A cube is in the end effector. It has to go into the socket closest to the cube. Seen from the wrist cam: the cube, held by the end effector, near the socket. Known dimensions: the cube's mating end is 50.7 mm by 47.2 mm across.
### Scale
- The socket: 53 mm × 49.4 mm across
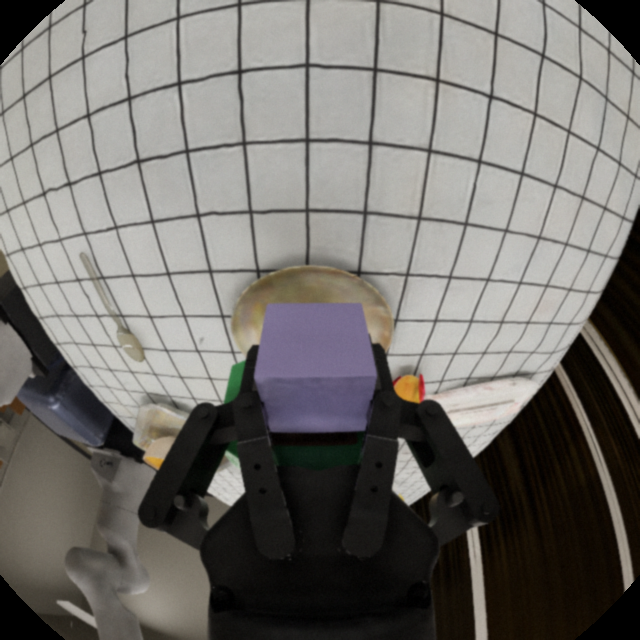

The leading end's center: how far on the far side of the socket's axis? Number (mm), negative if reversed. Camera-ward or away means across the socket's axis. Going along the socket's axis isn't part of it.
2
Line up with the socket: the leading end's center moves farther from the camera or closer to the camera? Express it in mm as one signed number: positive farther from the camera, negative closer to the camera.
-2
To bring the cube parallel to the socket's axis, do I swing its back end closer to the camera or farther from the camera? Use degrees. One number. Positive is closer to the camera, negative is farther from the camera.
2
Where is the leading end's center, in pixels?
(317, 397)
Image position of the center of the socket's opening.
(303, 402)
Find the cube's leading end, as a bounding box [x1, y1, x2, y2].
[269, 365, 365, 433]
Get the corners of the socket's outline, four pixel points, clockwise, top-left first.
(262, 368), (346, 368), (352, 440), (253, 440)
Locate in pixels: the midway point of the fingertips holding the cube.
(316, 352)
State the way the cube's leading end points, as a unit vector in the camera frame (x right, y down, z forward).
[-0.01, 0.76, 0.65]
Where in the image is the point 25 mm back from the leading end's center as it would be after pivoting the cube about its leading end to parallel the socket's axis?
(317, 370)
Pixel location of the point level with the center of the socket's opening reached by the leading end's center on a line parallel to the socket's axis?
(317, 399)
